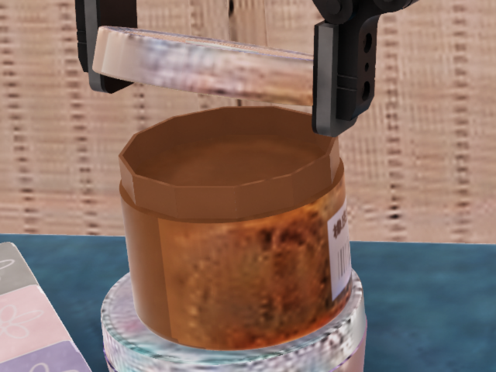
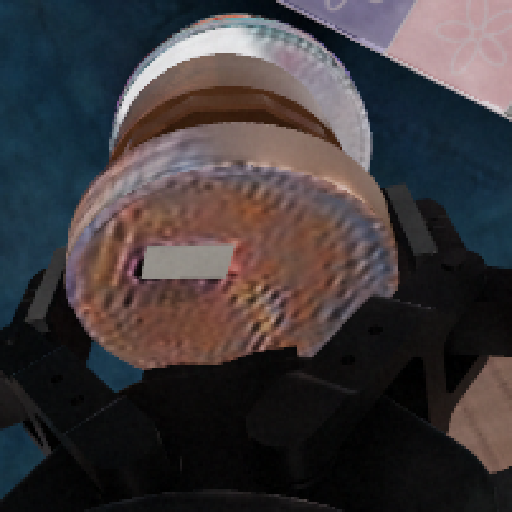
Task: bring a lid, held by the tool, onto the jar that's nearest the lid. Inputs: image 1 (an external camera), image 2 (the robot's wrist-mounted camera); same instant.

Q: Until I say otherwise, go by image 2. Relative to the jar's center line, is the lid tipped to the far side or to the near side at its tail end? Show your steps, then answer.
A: If it were straight, the lid would be seen about 26° from end-on
It's seen about 47° from end-on
Its tail end leans 47 - 26 = 21° to the far side, so its leading end points to the near side
Answer: far side
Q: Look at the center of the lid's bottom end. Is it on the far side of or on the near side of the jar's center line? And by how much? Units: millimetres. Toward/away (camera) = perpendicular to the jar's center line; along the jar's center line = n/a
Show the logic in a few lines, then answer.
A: Image 2: leading end at (229, 250), jar at (228, 229)
Image 1: leading end at (215, 87), jar at (228, 144)
Let g be the gap along the axis, d the offset away from image 2's camera, and s the offset to the right in image 2
s ≈ -0.4 mm
In image 2 it looks 5.4 mm out along the axis: 0.41 g + 0.91 d = 5.4
In image 1 it looks 19.7 mm out along the axis: 0.93 g + 0.28 d + 0.24 s = 19.7
Solving: g = 22.6 mm, d = -4.2 mm
Answer: near side, 4.2 mm
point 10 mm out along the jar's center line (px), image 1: (225, 117)
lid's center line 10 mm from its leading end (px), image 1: (219, 57)
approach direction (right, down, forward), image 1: [0.09, 0.91, 0.40]
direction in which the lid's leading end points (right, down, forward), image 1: [-0.14, 0.98, 0.13]
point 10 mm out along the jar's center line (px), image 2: (230, 244)
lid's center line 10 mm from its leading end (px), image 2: (230, 278)
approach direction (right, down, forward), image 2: [0.01, -0.46, 0.89]
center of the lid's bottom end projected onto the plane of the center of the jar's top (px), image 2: (226, 216)
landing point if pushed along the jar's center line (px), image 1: (221, 148)
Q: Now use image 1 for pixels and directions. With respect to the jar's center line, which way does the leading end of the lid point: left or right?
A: left
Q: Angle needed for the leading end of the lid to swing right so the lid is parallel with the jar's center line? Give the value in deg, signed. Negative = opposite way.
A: +14
